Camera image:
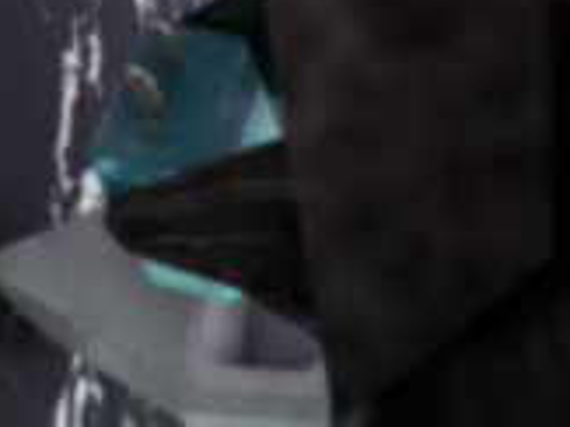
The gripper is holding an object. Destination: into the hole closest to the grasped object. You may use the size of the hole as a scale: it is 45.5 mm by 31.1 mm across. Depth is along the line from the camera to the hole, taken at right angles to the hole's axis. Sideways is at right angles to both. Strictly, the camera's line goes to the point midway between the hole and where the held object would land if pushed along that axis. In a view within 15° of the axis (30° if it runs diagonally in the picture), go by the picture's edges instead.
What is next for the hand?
Tilt the object's tail end 10.5 deg to the left and 2.1 deg nearer to the camera, pivoting on its leading end. Turn it 8.6 deg anticlockwise, as seen from its tail end. Move the object 1.6 mm to the right and 1.7 mm nearer to the camera. Then push it straight in.
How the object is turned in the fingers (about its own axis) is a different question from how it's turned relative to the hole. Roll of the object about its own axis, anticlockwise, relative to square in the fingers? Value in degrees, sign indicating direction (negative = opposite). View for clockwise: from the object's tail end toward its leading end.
-10.5
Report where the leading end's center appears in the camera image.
[220, 221]
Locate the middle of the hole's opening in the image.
[270, 271]
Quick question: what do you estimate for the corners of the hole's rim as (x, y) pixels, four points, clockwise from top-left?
[223, 182], [338, 183], [323, 373], [198, 364]
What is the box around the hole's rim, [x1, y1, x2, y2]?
[198, 182, 338, 373]
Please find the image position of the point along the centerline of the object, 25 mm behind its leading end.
[191, 153]
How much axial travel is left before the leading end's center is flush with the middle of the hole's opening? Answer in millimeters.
25.7 mm
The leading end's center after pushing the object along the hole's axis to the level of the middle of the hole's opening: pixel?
[261, 271]
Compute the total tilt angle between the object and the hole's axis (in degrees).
10.7
